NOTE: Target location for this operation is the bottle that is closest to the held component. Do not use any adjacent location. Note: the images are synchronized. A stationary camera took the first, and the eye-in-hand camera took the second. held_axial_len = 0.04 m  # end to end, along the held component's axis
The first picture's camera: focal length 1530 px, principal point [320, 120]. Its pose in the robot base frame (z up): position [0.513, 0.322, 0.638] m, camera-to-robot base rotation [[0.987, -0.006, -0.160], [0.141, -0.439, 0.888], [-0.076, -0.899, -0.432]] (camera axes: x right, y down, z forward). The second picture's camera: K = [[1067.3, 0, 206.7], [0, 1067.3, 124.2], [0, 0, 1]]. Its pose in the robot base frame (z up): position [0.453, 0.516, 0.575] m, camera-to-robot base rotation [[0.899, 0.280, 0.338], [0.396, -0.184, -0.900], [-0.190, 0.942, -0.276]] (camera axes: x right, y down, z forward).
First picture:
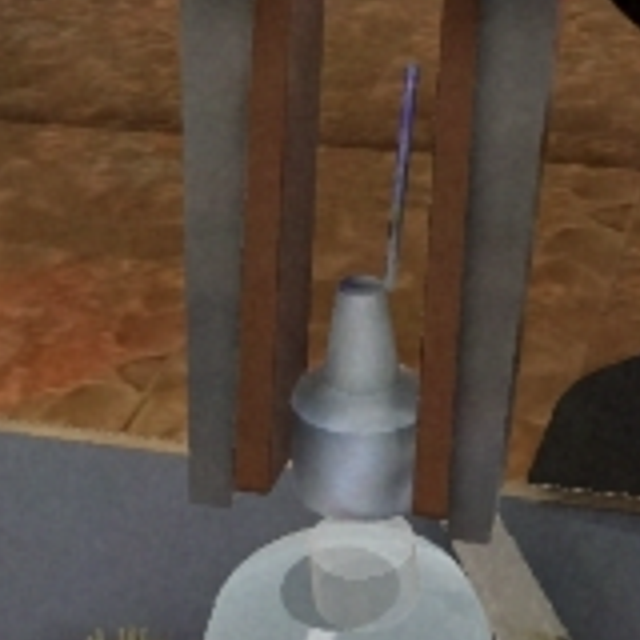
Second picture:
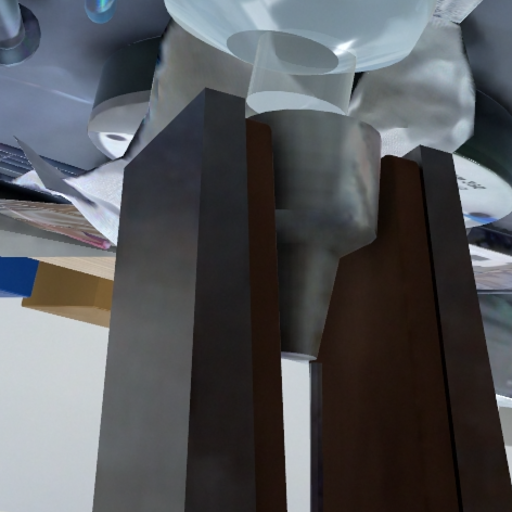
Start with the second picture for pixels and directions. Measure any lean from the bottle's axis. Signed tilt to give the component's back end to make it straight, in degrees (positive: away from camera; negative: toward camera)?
+4°
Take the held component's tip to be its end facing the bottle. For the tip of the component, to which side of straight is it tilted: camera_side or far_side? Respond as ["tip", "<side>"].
["tip", "far_side"]
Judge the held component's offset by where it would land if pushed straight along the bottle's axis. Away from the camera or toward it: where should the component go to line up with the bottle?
Away from it
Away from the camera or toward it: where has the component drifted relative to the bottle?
Toward it
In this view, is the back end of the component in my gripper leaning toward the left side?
No
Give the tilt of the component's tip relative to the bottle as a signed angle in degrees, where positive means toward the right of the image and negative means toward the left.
-5°
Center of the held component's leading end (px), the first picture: [361, 480]
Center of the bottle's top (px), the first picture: [361, 540]
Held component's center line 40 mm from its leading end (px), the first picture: [360, 65]
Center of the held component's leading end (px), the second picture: [309, 135]
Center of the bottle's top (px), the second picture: [296, 110]
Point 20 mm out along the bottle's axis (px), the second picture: [259, 319]
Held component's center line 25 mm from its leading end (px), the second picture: [287, 419]
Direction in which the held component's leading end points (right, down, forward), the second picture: [0.11, -0.93, 0.35]
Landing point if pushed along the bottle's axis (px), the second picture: [315, 100]
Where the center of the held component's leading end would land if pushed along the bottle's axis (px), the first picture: [364, 509]
